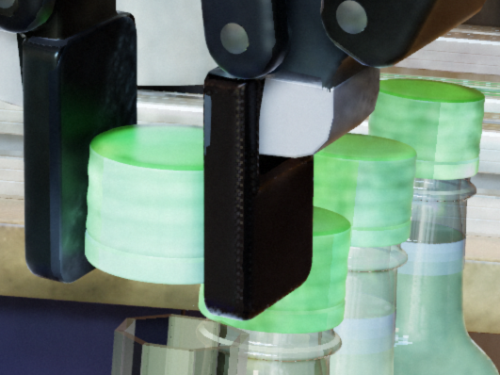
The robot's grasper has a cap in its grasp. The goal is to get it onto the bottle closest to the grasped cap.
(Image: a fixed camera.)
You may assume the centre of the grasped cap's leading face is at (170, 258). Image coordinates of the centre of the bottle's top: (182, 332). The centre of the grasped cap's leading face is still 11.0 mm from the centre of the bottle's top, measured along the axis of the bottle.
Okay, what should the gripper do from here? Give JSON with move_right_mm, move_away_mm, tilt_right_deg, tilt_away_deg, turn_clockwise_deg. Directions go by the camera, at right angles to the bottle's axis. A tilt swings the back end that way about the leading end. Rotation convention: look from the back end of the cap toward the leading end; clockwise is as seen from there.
{"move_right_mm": 2.7, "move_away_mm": -1.3, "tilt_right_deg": 2, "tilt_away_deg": 4, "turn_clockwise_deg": 0}
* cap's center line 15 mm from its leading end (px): (174, 162)
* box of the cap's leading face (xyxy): [85, 232, 255, 285]
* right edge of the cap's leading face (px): (255, 262)
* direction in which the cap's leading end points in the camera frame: [-0.06, 0.95, 0.32]
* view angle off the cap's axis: 72°
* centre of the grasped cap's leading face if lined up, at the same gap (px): (188, 261)
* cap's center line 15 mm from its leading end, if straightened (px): (177, 160)
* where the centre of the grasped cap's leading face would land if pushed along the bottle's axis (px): (164, 328)
